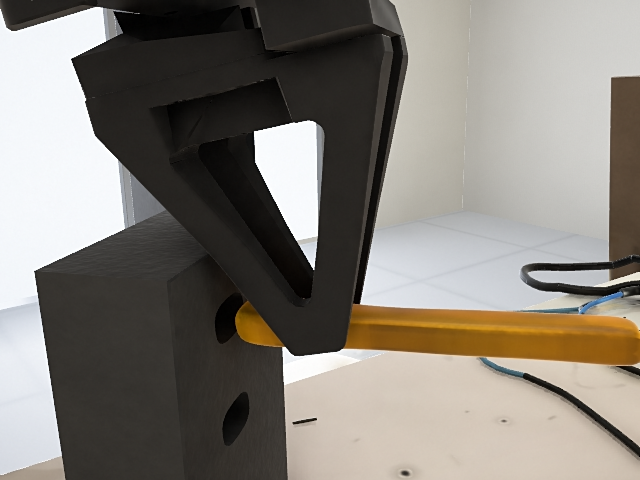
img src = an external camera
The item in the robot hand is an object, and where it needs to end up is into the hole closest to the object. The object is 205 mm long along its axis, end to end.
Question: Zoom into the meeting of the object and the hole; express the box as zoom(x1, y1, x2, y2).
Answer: zoom(160, 130, 450, 420)
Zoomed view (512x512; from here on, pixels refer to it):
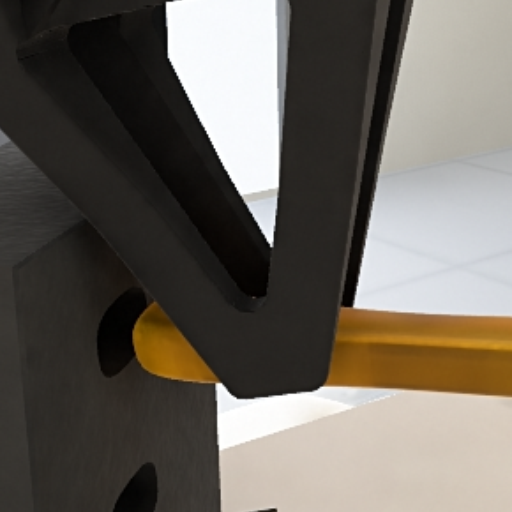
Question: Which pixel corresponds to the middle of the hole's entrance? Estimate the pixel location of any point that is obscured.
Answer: (123, 330)
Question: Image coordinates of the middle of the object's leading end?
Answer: (141, 331)
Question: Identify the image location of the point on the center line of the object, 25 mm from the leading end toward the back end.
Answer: (296, 342)
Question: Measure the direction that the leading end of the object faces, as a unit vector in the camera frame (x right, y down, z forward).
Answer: [-0.98, -0.04, 0.21]
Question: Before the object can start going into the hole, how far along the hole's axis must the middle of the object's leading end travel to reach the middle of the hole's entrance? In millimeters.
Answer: 2.7 mm
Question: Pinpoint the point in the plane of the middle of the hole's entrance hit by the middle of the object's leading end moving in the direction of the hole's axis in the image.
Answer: (125, 330)
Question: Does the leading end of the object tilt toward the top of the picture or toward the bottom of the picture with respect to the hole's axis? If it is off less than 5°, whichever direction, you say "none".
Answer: none
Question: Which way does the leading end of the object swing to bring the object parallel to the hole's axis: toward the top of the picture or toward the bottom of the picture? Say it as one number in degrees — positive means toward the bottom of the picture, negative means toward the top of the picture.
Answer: -1.4
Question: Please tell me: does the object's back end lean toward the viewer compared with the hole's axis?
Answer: No
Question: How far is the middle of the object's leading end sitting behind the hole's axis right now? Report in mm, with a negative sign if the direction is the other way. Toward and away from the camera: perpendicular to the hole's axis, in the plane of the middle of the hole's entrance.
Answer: +0.5
